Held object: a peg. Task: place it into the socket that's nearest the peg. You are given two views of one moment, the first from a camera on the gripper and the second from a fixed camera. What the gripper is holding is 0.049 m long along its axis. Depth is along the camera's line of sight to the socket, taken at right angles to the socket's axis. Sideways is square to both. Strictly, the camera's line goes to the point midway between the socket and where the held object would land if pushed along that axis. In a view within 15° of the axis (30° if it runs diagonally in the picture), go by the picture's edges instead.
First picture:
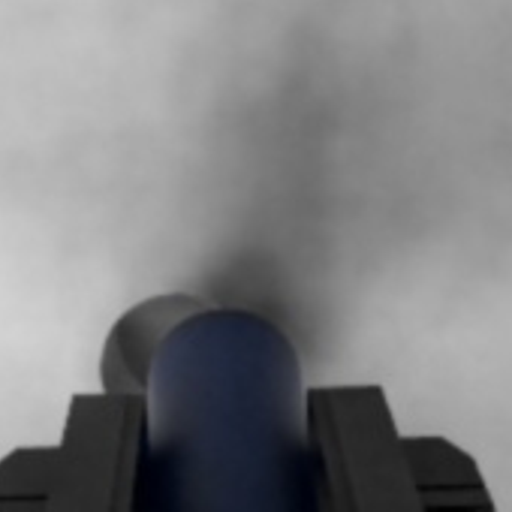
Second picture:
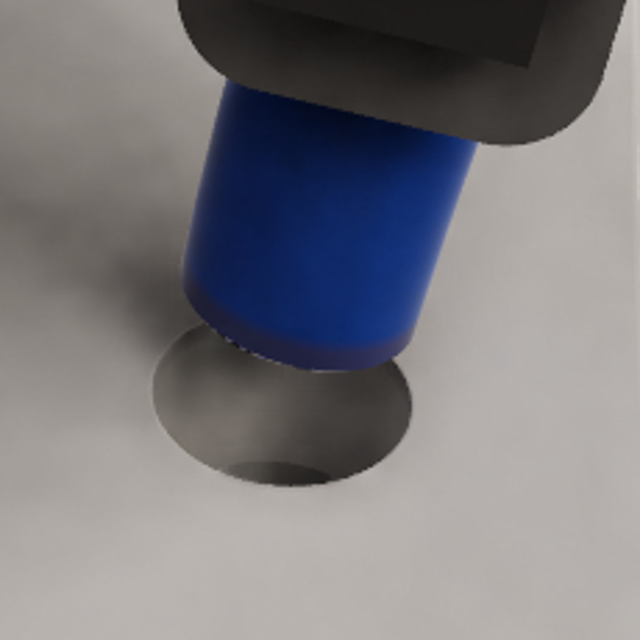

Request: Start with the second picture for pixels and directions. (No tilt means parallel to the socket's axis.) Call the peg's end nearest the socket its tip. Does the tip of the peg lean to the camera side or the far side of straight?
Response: It leans to the camera side, by 3.4°.
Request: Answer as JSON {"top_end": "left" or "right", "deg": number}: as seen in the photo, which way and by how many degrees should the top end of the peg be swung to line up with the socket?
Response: {"top_end": "left", "deg": 8.5}
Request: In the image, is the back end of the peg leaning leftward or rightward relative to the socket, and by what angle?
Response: Rightward, 8.5°
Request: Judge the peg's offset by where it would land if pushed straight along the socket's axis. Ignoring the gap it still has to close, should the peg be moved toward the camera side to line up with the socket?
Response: Yes
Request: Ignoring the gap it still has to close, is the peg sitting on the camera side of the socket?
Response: No
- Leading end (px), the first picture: (224, 378)
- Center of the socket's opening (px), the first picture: (178, 370)
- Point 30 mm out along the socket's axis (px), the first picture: (148, 473)
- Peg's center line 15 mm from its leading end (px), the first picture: (228, 447)
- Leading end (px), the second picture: (297, 299)
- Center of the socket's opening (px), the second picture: (282, 391)
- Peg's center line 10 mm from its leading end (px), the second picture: (335, 165)
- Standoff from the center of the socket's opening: 0.33 cm
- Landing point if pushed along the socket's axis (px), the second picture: (293, 339)
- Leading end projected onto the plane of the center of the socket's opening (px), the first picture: (226, 368)
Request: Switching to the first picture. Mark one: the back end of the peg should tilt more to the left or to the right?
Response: left
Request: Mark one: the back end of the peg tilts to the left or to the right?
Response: right
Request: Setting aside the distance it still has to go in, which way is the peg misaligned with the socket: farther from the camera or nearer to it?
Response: Nearer
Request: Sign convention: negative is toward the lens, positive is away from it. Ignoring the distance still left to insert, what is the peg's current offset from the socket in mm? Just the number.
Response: -1.6
